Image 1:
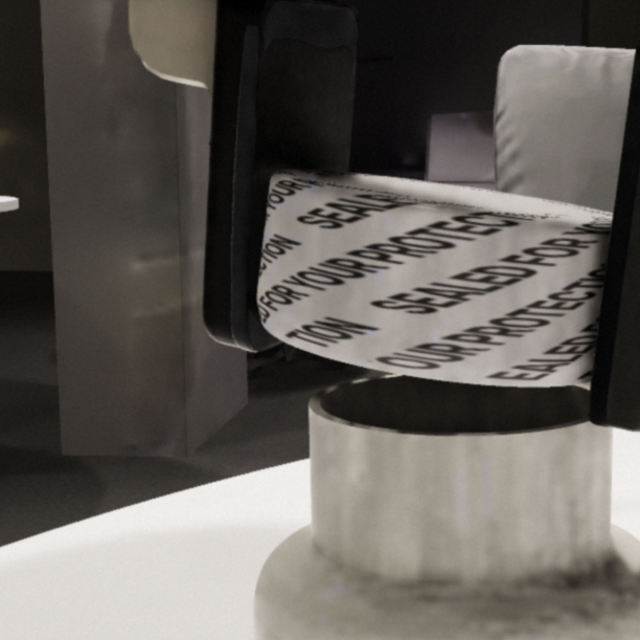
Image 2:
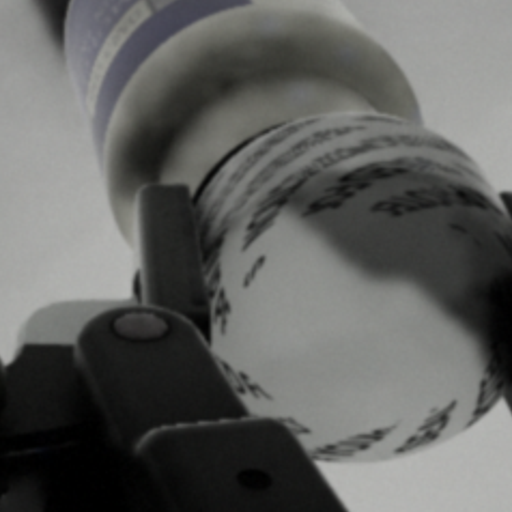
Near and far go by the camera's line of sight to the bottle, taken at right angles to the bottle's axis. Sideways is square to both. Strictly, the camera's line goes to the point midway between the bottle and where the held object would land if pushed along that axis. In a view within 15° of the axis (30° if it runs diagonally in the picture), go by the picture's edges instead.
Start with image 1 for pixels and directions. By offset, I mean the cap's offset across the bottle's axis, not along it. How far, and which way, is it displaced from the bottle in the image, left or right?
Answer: 2.5 mm left

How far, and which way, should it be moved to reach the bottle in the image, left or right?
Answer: 2.5 mm right

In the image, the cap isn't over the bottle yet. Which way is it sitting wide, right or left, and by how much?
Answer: Left, 2.5 mm

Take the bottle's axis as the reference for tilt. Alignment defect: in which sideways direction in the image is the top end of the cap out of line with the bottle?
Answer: Right
